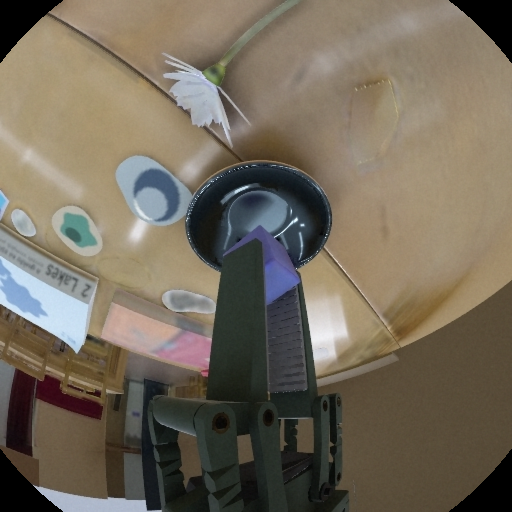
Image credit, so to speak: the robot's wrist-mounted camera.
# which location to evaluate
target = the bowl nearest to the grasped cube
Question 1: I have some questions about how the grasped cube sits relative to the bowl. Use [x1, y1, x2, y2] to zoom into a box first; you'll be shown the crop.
[110, 70, 380, 340]
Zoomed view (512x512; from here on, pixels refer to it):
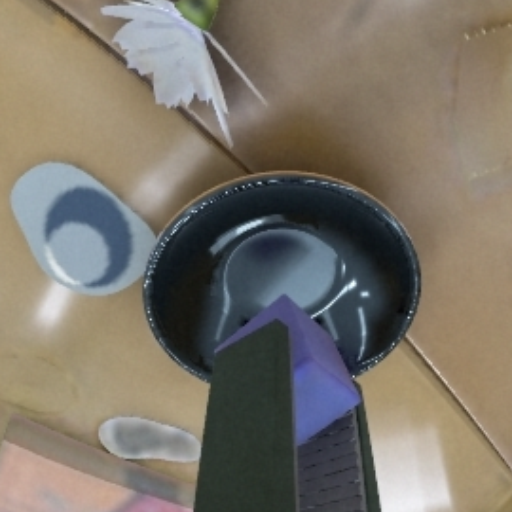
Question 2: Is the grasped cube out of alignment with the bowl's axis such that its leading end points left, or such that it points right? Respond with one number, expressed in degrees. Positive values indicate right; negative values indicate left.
-10
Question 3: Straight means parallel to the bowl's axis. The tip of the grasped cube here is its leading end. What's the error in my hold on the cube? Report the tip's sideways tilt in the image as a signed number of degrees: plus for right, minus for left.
-10°
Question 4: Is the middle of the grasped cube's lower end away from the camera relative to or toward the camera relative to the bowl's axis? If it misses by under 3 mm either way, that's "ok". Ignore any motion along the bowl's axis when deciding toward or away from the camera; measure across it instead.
ok
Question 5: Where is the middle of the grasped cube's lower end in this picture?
[274, 343]
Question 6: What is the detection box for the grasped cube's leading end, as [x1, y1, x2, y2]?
[212, 291, 333, 386]
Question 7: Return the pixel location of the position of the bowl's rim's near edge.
[275, 186]
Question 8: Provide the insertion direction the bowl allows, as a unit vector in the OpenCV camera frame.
[-0.06, -0.73, 0.68]
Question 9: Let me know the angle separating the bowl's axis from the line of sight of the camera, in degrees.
42 degrees
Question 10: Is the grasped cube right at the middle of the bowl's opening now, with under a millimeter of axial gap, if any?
No
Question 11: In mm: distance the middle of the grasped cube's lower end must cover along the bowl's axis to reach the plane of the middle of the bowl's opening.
14 mm
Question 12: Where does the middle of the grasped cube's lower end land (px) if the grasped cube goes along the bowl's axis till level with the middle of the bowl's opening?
[272, 314]
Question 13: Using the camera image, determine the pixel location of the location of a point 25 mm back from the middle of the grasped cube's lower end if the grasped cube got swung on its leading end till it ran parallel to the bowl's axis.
[279, 405]
